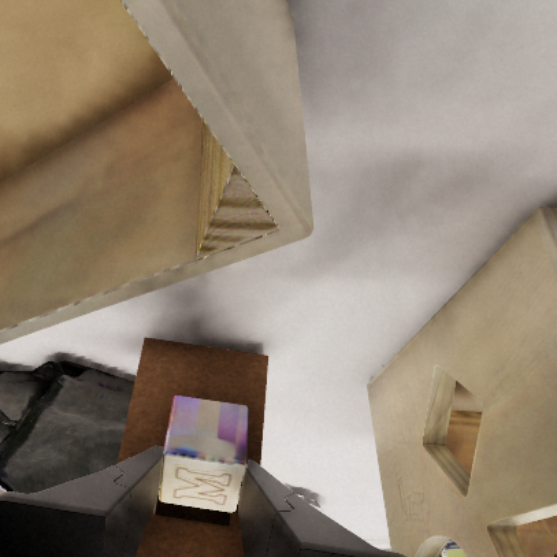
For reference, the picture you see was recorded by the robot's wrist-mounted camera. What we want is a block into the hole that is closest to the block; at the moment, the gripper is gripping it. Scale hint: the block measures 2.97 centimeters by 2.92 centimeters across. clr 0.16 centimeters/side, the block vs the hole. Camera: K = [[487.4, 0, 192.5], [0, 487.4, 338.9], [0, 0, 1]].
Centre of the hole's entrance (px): x=198, y=480
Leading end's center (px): x=199, y=476
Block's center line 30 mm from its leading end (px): x=209, y=427
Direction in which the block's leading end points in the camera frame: [-0.10, 0.77, 0.63]
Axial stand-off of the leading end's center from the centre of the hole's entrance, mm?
Can't tell exactly from nearly end-on: about 1 to 23 mm. A look from the side would settle it.
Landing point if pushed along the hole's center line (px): x=198, y=480
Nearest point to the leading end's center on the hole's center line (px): x=199, y=476
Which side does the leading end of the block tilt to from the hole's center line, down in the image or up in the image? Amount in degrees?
Down, 22°
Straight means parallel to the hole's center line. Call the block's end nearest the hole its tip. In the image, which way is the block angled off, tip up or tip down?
Tip down
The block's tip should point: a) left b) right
b
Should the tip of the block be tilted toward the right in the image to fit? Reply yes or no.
yes
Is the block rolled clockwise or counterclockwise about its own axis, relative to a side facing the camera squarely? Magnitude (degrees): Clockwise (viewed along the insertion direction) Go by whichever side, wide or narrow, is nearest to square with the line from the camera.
Counterclockwise, 4°
